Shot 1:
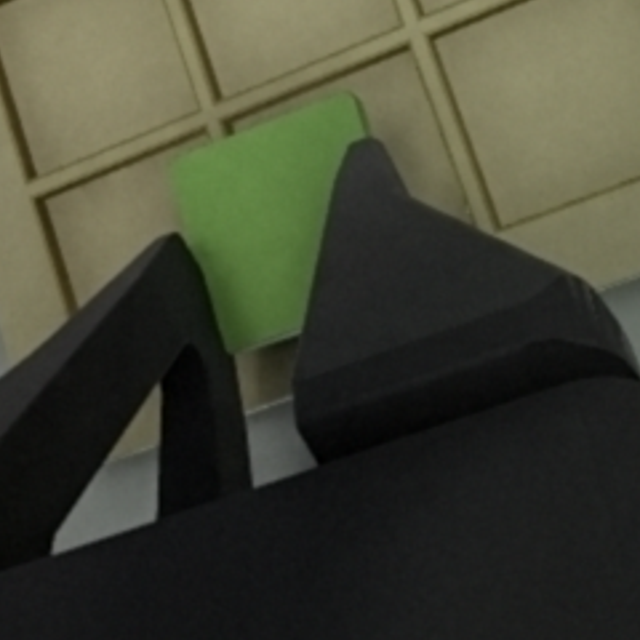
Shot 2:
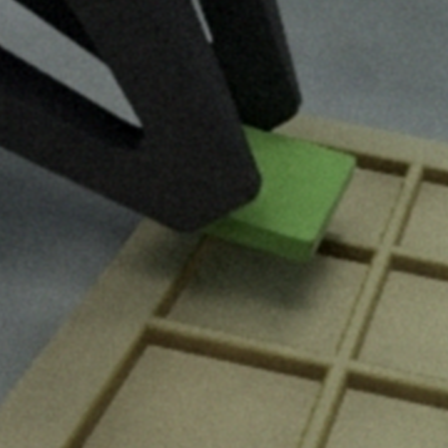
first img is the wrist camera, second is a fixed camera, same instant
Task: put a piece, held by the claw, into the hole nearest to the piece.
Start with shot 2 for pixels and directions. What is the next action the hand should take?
Swing the piece's tail end 6 degrees left, pivoting on its leading end. Move the piece 0.4 cm right and 0.6 cm to the near side. Then guide it straight in.
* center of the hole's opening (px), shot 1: (345, 176)
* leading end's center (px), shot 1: (295, 226)
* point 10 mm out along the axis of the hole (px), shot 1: (322, 171)
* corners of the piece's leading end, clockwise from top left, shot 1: (178, 165), (361, 94), (422, 291), (230, 357)
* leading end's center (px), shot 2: (251, 193)
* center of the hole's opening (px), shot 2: (272, 280)
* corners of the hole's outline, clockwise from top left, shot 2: (219, 216), (375, 249), (334, 353), (154, 314)
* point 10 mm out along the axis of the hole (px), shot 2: (275, 224)
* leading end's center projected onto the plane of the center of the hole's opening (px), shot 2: (250, 254)
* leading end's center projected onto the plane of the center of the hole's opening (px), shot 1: (322, 228)

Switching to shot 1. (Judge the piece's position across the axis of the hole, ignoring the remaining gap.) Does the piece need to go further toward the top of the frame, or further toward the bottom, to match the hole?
Further toward the top

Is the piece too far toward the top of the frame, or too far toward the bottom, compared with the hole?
Too far toward the bottom

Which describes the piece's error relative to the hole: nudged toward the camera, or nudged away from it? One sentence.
It's nudged away from the camera.

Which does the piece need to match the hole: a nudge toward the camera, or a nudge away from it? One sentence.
It needs a nudge toward the camera.
